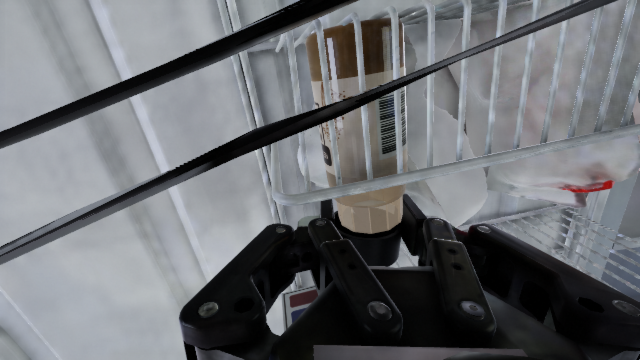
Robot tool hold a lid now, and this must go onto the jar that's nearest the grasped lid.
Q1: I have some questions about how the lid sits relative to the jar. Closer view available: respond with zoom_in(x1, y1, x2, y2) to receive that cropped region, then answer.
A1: zoom_in(270, 130, 410, 270)
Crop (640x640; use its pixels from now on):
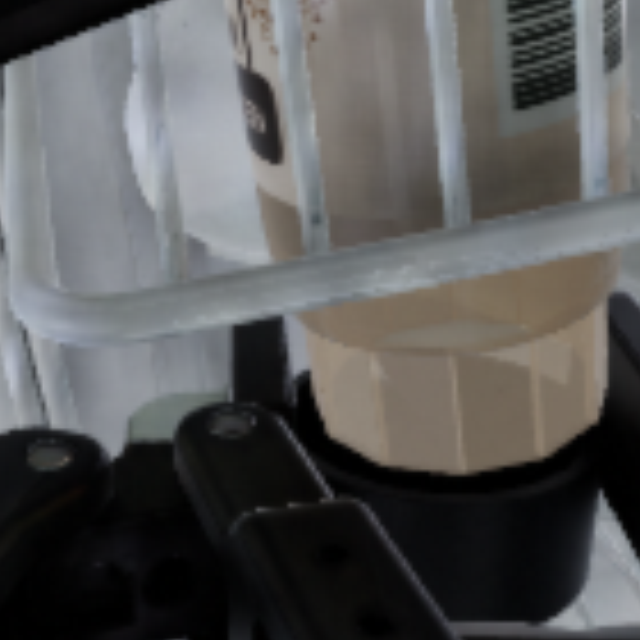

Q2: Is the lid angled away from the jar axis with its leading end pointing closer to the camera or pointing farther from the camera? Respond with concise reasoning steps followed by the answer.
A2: Leading end at (434, 415)
20 mm back along its center line: (427, 543)
If it were straight, that would be at (445, 534)
The difference has a component of 10.3 px closer to the camera
At about 4.69 px/mm, that's 10.3 / 4.69 = 2.2 mm
Its rear end leans asin(2.2 / 20) = 6° that way, so its leading end points farther from the camera
Final answer: Farther

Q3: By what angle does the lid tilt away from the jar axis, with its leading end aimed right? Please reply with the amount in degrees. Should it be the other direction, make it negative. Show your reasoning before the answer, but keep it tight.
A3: Leading end at (434, 415)
20 mm back along its center line: (427, 543)
If it were straight, that would be at (445, 534)
The difference has a component of 18.8 px left
At about 7.21 px/mm, that's 18.8 / 7.21 = 2.6 mm
Its rear end leans asin(2.6 / 20) = 7° that way, so its leading end points right
Final answer: 7

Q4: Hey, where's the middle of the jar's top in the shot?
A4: (457, 389)

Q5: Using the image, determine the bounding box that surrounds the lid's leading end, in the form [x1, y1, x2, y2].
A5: [270, 346, 604, 504]

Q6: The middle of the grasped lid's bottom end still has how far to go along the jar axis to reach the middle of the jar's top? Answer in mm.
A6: 4.1 mm

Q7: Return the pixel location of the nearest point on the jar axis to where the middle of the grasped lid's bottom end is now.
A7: (459, 415)

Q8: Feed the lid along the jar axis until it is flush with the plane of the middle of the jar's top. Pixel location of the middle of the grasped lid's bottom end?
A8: (432, 389)
